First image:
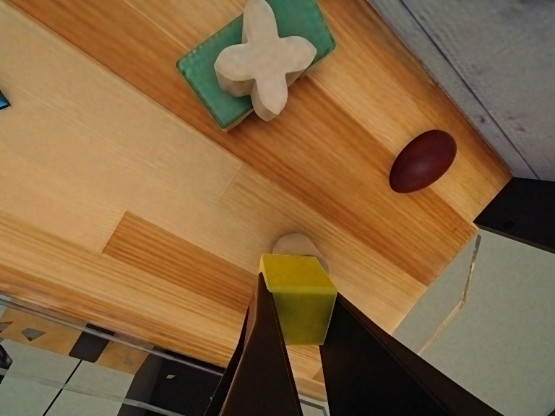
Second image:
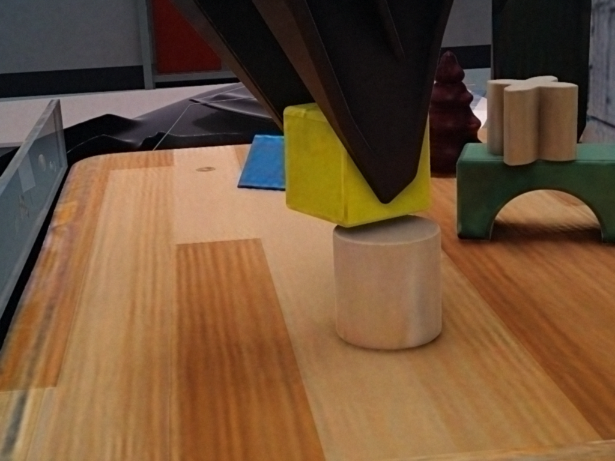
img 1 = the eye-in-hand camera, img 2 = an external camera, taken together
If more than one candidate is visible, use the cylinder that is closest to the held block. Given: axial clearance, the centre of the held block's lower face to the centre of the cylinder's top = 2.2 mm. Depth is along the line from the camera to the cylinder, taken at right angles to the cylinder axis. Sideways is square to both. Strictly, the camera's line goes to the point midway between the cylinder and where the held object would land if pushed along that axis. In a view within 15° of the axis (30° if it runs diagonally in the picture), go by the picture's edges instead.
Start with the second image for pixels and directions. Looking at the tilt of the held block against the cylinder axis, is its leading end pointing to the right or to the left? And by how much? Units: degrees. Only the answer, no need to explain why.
0 degrees
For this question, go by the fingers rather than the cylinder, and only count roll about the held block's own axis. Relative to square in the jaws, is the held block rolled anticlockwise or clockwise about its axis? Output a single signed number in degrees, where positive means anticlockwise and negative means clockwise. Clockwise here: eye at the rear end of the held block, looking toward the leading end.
5
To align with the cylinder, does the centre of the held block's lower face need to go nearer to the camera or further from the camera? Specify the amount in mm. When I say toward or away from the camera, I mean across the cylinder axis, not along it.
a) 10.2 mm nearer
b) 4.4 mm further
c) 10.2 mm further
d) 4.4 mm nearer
a
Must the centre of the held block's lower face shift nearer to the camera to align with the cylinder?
Yes
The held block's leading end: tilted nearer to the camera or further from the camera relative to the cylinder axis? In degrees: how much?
1 degree nearer
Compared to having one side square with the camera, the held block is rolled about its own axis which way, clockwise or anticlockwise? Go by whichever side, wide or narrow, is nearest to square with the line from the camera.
Anticlockwise
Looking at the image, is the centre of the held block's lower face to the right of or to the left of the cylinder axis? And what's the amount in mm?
7.6 mm left
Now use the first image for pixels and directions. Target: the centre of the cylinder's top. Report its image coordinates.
(305, 277)
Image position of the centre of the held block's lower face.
(284, 279)
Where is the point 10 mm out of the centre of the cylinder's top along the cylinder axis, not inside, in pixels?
(311, 288)
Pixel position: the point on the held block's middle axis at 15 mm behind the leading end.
(290, 297)
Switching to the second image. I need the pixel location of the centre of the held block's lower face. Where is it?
(357, 209)
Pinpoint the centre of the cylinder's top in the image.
(386, 227)
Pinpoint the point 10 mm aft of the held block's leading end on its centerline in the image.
(356, 174)
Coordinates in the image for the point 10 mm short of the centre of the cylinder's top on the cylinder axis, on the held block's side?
(385, 190)
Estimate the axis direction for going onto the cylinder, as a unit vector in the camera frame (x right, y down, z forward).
[0.04, 0.96, 0.28]
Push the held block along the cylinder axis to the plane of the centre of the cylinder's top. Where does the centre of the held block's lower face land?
(357, 217)
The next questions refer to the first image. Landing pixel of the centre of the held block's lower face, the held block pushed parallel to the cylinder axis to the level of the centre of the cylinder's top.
(283, 276)
